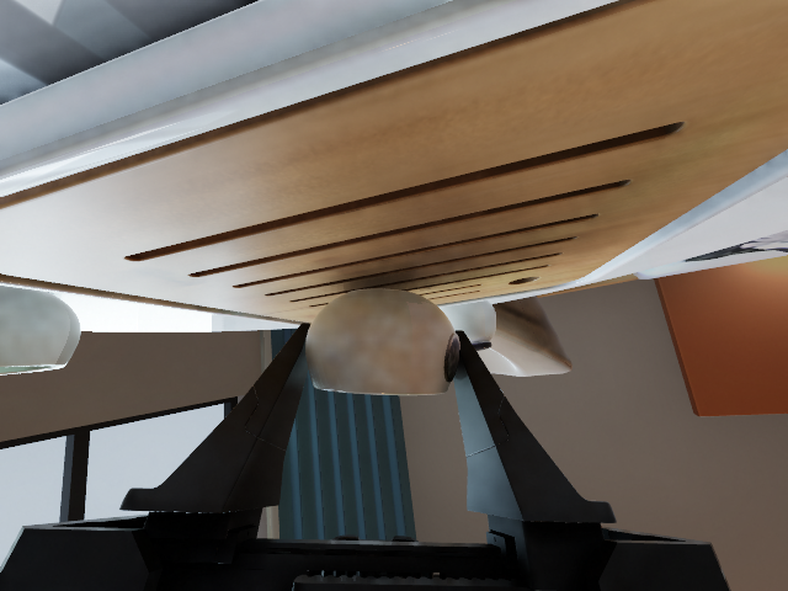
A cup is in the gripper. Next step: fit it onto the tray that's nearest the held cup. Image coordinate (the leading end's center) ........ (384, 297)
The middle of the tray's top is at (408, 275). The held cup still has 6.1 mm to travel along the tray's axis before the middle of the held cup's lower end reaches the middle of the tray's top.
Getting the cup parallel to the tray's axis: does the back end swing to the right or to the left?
Right
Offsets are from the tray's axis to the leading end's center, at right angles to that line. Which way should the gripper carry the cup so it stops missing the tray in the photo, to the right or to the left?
It should carry it to the right.
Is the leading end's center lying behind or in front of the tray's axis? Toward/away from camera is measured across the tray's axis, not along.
Behind
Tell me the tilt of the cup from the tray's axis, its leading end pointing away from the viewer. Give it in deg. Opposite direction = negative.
1
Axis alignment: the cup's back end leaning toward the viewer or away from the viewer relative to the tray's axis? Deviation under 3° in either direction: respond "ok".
ok
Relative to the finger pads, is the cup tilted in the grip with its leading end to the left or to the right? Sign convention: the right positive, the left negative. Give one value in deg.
0
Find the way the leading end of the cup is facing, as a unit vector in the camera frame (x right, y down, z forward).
[0.04, -0.98, 0.22]
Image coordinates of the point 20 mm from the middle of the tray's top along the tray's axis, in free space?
(414, 321)
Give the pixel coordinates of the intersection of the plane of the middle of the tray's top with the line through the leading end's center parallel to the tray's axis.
(383, 285)
